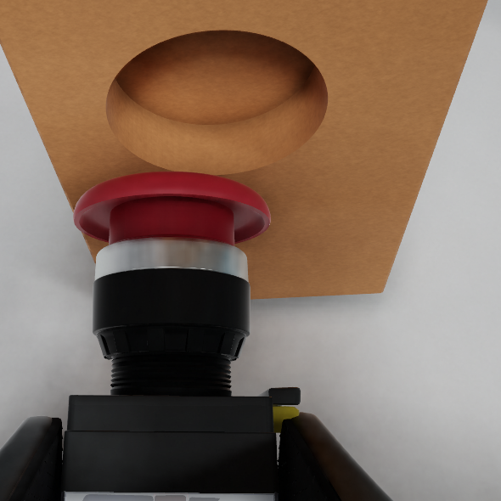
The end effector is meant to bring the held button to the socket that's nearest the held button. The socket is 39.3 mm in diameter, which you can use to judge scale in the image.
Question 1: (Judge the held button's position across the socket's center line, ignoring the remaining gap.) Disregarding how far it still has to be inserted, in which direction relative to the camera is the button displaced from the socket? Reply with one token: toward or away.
away

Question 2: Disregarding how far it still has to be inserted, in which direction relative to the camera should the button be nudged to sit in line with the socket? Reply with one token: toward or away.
toward

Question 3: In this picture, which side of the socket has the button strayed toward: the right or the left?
It has strayed toward the left.

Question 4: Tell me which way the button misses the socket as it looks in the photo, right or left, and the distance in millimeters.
Left, 8.7 millimeters

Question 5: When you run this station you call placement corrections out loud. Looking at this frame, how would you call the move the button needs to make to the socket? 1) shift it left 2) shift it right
2

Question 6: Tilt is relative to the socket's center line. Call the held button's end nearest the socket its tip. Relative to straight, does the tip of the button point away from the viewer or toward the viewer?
toward

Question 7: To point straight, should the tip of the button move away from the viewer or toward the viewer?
away

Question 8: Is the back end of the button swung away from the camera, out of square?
Yes
